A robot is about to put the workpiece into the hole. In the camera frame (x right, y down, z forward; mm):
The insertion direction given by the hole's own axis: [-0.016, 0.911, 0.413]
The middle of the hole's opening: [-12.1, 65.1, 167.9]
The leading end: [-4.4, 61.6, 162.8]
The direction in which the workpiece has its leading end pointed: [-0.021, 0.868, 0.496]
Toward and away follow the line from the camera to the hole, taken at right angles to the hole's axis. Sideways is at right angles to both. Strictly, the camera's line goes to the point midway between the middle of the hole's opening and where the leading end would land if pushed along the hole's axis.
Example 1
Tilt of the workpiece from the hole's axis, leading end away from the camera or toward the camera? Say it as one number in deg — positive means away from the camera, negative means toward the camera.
5
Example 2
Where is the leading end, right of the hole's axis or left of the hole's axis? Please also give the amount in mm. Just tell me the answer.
7.4 mm right
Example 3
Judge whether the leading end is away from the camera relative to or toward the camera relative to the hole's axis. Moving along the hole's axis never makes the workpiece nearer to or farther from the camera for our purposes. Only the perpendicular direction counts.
Toward
